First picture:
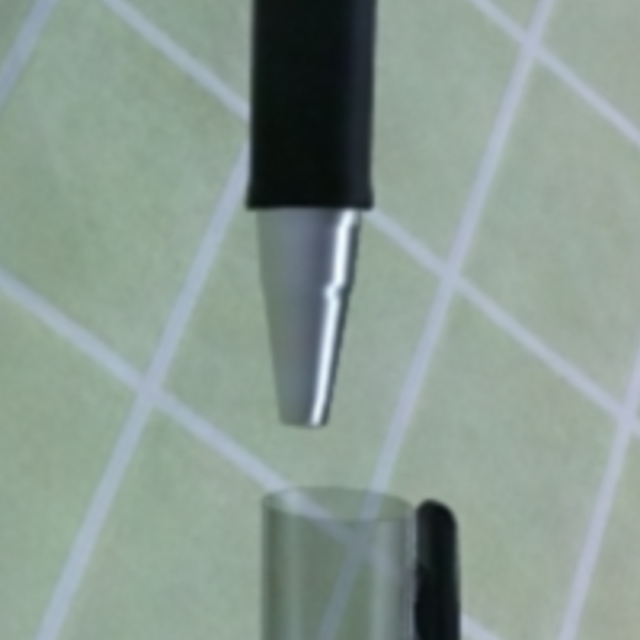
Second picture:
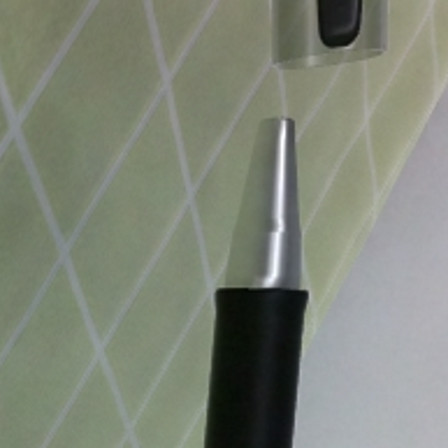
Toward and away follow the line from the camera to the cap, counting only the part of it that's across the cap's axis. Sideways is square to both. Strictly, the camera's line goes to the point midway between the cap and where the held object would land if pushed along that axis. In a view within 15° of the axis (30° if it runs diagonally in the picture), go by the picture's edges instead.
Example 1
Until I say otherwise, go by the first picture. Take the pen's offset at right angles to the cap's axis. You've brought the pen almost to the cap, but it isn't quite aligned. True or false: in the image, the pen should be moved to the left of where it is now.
False
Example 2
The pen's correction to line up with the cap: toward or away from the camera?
Toward
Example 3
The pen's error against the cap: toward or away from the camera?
Away
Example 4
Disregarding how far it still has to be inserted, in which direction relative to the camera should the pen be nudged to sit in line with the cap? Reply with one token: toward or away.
toward
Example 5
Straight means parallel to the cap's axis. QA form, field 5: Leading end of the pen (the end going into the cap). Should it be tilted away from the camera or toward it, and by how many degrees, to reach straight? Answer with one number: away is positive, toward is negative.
6°
